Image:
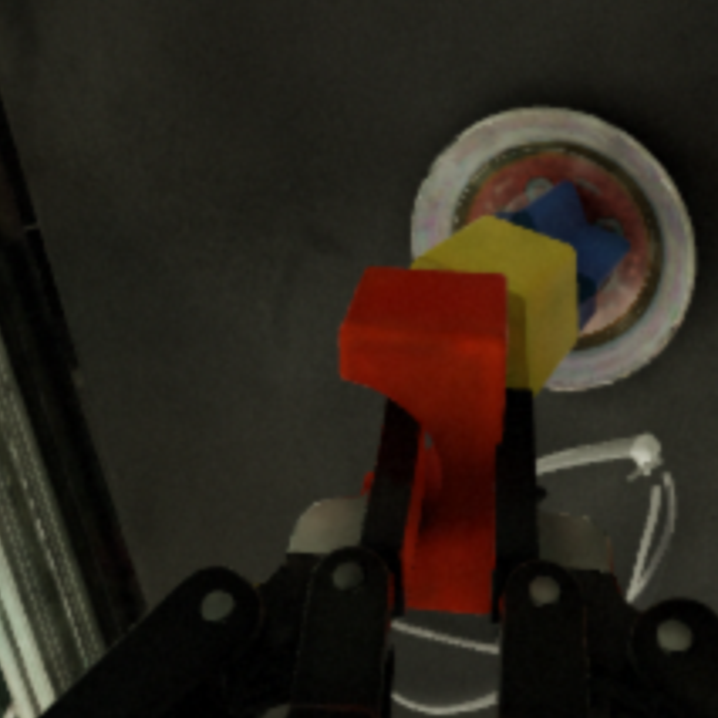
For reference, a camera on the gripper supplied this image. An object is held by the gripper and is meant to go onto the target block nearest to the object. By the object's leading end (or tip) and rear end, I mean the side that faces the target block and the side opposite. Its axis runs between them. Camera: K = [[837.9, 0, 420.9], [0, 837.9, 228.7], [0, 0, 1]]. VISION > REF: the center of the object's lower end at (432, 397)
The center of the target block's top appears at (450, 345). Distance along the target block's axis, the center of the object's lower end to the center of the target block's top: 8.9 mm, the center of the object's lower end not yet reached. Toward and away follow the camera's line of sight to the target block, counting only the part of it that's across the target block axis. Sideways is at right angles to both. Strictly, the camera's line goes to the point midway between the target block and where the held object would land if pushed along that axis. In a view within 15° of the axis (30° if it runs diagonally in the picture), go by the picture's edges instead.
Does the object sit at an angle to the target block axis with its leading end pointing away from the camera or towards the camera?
away
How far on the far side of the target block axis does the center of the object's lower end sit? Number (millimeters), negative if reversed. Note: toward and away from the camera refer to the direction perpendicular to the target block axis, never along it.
7
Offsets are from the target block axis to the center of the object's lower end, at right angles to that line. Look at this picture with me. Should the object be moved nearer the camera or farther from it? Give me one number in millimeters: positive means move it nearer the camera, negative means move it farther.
+7 mm
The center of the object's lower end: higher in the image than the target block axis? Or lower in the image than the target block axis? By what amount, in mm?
5 mm lower
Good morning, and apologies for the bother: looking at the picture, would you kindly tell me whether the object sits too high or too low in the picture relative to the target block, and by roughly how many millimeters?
Too low, by 5 mm
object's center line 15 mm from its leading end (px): (426, 436)
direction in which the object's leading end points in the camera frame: [0.10, -0.34, 0.94]
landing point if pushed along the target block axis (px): (448, 380)
